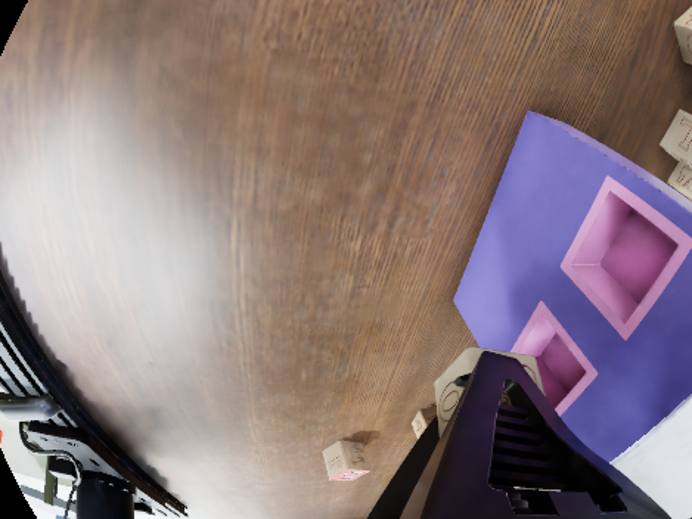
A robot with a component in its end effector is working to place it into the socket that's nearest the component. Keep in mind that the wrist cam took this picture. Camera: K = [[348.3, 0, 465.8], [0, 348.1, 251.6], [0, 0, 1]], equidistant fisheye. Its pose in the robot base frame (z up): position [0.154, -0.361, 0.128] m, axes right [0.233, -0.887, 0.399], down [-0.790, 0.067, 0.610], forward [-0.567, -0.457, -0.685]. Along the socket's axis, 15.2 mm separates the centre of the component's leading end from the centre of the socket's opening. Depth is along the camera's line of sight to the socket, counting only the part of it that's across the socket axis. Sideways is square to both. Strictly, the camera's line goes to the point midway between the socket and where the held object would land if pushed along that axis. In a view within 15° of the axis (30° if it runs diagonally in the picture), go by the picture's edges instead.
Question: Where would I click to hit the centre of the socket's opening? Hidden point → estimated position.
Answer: [545, 366]
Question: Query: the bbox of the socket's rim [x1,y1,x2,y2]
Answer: [511, 313, 586, 417]
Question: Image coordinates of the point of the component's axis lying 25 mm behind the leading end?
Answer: [465, 403]
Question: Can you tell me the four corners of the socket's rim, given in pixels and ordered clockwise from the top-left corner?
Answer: [542, 313], [586, 372], [547, 417], [511, 361]
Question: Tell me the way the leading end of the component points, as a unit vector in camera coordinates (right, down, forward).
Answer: [0.88, 0.27, 0.40]
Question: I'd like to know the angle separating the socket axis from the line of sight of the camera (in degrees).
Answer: 48°
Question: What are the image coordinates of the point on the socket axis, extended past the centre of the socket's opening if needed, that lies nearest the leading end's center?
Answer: [516, 374]
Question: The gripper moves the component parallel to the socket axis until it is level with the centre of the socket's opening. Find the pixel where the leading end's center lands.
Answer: [551, 397]
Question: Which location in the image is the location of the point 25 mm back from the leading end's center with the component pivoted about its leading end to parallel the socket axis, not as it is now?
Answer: [466, 422]
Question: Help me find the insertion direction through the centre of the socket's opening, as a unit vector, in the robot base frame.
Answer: [-0.10, -1.00, 0.00]
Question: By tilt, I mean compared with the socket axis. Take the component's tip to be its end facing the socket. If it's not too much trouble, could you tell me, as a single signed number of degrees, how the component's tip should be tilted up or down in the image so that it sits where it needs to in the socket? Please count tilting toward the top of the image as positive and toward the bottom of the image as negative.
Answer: +16°
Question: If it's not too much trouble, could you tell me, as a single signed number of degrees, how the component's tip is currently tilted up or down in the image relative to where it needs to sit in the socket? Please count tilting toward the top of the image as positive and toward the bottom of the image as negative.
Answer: -16°
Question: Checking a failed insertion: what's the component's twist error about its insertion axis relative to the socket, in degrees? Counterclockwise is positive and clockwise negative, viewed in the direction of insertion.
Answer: -9°
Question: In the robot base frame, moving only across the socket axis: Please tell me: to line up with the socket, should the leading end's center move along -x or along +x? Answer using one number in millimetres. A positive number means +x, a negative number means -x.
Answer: 7.0
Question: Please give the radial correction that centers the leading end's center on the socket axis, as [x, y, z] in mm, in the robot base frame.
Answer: [7.0, -0.7, -11.3]
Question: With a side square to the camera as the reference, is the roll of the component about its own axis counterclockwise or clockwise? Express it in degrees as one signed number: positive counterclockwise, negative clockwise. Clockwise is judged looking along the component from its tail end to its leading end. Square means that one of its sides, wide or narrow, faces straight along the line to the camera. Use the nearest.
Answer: 25
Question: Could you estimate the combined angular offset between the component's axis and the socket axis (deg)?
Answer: 16°
